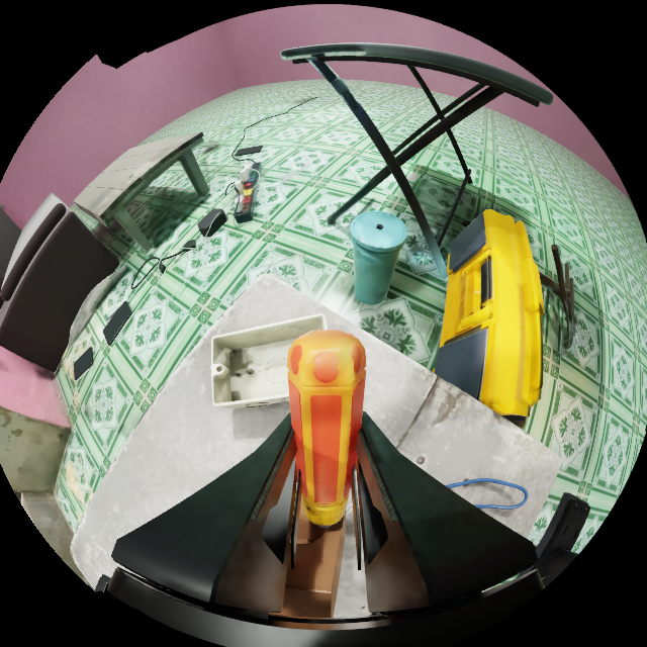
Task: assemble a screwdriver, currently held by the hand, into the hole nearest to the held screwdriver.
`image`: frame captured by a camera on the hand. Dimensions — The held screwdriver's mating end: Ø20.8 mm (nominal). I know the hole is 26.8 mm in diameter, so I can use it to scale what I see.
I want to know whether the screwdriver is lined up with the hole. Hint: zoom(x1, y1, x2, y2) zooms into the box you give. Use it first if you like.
zoom(220, 390, 420, 590)
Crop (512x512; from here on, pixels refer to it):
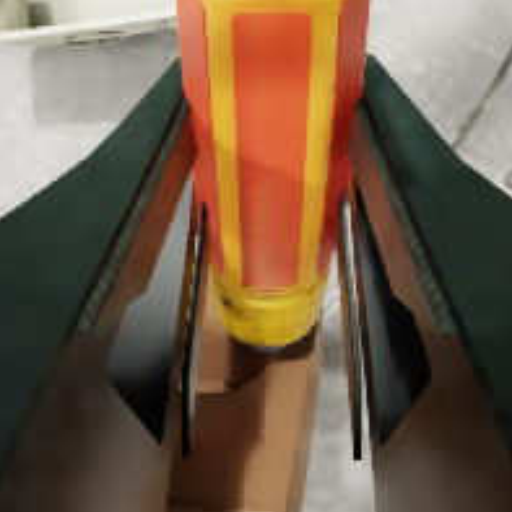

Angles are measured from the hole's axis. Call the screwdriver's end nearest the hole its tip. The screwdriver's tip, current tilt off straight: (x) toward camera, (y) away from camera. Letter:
y

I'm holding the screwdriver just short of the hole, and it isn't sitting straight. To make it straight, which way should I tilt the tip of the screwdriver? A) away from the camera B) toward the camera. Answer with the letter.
B

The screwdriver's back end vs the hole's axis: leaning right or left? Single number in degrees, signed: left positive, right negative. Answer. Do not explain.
1

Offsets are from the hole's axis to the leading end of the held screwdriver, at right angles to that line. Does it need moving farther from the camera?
No.

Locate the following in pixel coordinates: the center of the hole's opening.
(207, 351)

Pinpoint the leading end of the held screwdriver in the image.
(268, 333)

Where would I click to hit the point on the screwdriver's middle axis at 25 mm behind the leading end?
(269, 277)

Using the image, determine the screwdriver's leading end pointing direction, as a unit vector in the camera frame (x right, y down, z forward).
[0.00, 0.96, 0.29]

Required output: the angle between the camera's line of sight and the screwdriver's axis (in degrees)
27

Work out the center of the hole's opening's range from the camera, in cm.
14.6 cm

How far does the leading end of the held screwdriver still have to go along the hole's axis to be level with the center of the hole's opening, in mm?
2.8 mm

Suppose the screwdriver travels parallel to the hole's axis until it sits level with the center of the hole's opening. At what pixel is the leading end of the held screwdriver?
(268, 343)

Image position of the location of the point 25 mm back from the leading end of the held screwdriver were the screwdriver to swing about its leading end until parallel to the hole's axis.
(267, 242)

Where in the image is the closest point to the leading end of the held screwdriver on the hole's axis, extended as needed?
(206, 342)
